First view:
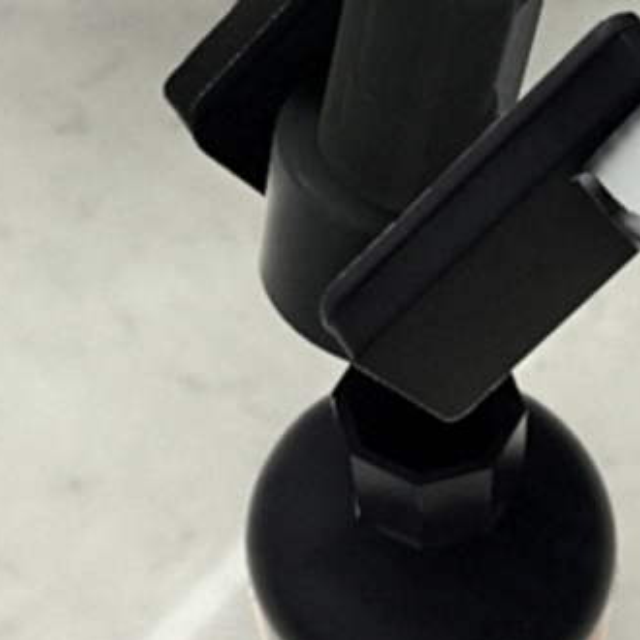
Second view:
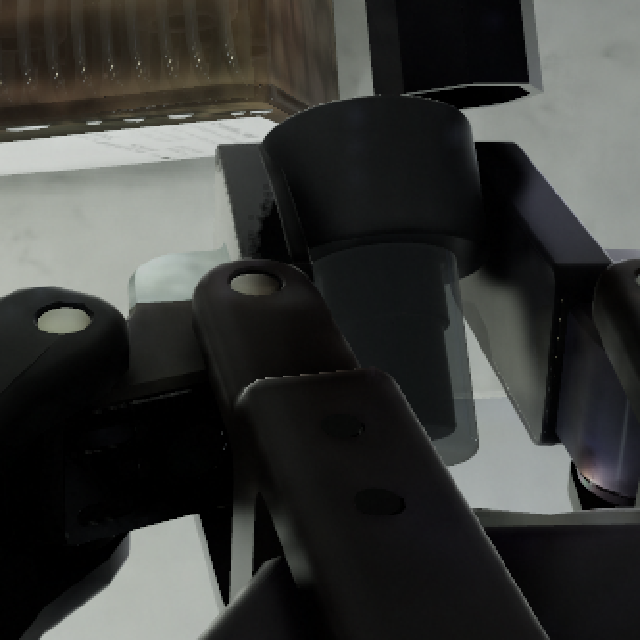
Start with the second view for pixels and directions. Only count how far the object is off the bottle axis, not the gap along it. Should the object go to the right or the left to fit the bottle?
It should go to the right.
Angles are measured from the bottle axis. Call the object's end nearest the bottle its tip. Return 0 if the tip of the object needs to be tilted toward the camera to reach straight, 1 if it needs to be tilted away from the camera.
0
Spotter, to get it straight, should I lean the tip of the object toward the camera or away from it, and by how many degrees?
Toward the camera, 15.6°
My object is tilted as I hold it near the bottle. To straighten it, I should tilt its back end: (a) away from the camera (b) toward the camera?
a
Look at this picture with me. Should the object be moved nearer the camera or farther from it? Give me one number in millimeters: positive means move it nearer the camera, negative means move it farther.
-4 mm
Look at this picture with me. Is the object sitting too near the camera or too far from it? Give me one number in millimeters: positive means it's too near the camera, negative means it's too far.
+4 mm
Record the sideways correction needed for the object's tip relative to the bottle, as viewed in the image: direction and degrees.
Right, 2.5°
